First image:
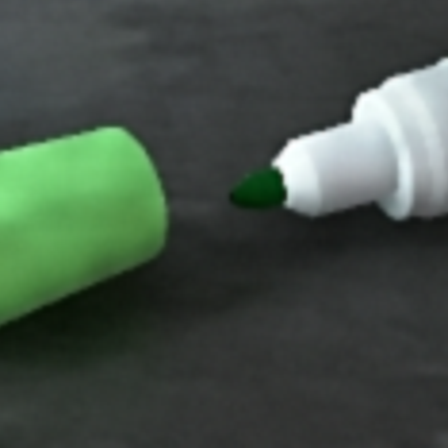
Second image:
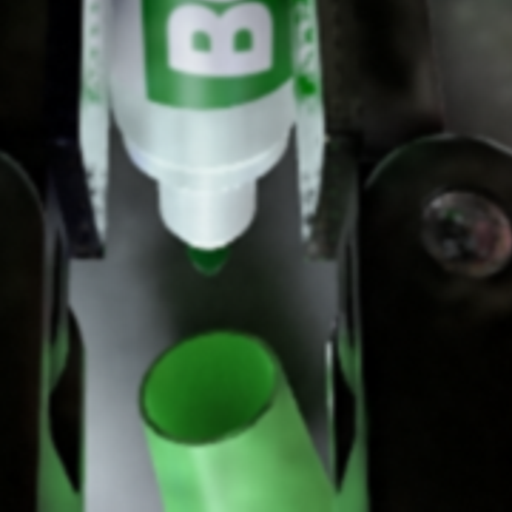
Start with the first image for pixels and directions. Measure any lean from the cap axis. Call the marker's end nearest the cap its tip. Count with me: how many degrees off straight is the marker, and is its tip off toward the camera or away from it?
14.1 degrees, away from the camera.
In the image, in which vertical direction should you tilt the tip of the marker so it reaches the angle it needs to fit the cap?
Down
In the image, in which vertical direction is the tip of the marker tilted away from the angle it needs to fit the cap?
Up
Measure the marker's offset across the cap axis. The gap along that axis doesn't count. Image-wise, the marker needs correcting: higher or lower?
Higher
